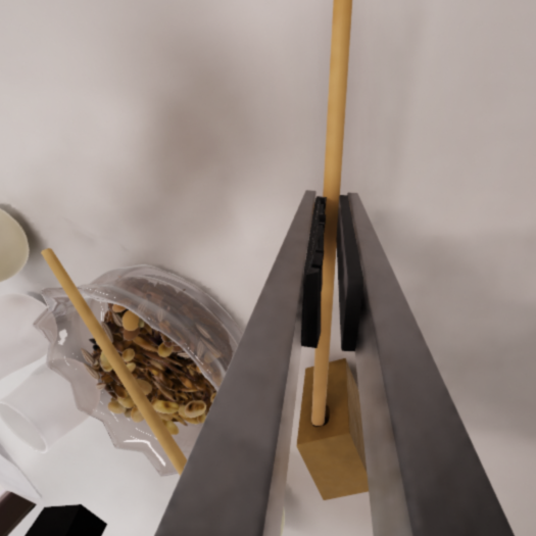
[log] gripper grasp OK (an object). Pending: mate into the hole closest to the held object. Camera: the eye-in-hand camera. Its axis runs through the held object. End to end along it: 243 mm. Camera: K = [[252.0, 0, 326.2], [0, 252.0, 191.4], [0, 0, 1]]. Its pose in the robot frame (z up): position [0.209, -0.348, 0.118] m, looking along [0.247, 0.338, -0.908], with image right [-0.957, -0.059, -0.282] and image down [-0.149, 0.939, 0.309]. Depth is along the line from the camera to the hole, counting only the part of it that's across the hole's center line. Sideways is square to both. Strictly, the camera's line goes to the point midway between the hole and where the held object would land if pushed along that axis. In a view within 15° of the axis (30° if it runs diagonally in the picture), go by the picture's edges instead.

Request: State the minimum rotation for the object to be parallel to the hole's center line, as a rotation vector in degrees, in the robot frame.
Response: [0, 0, 23]
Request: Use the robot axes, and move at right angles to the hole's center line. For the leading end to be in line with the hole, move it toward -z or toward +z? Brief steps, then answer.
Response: Move to the right ≈ 1.9 mm, along [-0.66, -0.29, -0.69]
Move away from the viewer ≈ 2.1 mm, along [0.64, 0.27, -0.72]
z: 1.9 × -0.69 + 2.1 × -0.72 = -2.8 mm
Answer: -z
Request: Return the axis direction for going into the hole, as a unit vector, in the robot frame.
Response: [-0.39, 0.92, 0.00]
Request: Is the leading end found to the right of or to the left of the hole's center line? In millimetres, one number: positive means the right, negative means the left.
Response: -1.9
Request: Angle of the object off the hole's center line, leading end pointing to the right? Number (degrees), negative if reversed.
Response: -16
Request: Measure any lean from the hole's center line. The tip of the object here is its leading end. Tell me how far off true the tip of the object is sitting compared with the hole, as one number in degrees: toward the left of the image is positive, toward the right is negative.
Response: 16°
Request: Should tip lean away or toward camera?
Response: toward
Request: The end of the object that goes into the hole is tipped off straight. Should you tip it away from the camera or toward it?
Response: toward
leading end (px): (318, 418)
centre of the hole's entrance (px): (320, 415)
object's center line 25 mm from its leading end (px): (319, 387)
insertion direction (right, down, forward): [0.32, 0.92, 0.21]
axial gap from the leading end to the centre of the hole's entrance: 2.0 mm
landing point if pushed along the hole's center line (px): (319, 421)
